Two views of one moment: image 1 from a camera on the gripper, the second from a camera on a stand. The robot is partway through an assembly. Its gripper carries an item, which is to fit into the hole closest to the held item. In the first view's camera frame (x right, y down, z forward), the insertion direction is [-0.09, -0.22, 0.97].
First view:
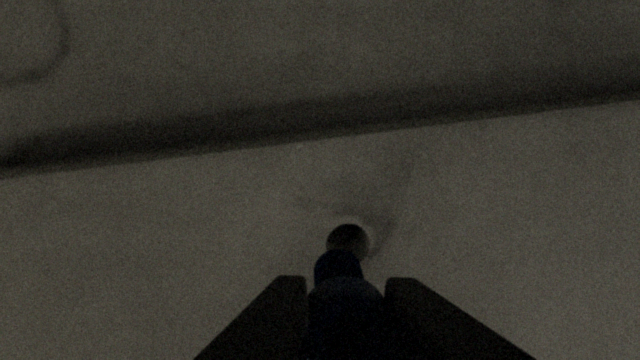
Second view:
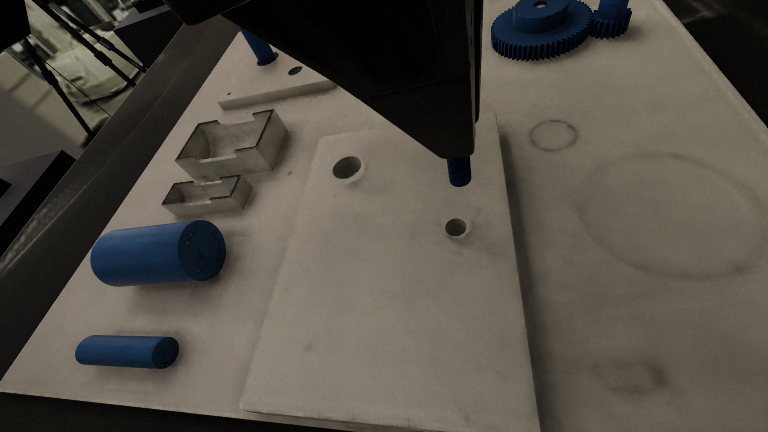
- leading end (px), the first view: [337, 270]
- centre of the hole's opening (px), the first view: [348, 245]
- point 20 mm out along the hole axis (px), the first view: [361, 278]
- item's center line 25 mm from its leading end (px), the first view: [346, 329]
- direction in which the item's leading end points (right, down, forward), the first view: [-0.03, -0.21, 0.98]
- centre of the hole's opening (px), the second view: [455, 227]
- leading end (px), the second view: [460, 179]
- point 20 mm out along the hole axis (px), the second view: [450, 199]
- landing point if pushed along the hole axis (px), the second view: [465, 217]
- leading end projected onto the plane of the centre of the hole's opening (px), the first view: [323, 227]
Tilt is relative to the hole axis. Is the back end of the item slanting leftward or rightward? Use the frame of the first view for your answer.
It slants leftward.
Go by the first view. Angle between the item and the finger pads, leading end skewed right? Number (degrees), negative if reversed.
1
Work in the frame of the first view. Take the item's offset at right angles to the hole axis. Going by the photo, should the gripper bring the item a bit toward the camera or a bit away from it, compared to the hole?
A bit away from the camera, 5 mm.
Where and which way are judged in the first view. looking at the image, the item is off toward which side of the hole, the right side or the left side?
the left side
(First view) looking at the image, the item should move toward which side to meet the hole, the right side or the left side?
the right side
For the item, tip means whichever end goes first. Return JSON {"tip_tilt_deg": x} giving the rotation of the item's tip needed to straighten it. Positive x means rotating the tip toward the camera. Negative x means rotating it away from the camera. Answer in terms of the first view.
{"tip_tilt_deg": 2}
